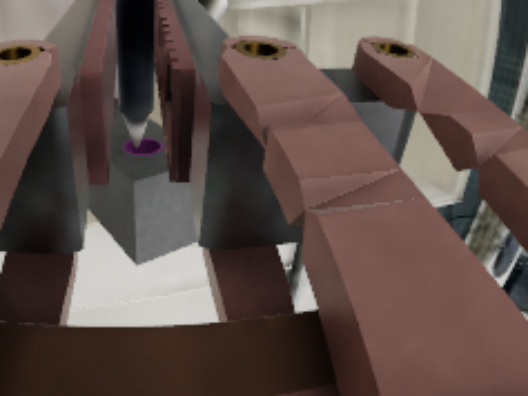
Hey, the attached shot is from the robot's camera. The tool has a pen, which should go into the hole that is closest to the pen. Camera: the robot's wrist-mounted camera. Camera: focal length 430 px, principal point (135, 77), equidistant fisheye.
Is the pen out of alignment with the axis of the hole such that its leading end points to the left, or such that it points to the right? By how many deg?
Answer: left, 1°

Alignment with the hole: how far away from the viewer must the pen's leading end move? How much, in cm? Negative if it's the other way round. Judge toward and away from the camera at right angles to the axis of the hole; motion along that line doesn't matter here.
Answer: 0.07

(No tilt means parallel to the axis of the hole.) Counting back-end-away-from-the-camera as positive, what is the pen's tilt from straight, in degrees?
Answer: -22 degrees

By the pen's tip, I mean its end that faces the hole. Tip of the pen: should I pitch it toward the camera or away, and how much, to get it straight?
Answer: Toward, 22°

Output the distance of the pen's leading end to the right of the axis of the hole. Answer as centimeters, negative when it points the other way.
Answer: -0.19

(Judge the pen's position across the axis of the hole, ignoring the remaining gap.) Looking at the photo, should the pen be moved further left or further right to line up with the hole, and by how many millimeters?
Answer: Further right, 1.9 mm

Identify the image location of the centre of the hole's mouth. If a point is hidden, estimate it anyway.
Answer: (142, 146)

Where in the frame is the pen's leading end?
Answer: (137, 146)

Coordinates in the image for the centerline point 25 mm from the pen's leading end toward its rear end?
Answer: (136, 89)

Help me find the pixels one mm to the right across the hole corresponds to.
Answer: 3.0

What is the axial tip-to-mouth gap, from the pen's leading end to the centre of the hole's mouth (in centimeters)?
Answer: 0.03 cm

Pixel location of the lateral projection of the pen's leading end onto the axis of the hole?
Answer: (142, 145)

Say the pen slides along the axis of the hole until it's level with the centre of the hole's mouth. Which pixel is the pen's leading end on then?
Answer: (137, 147)
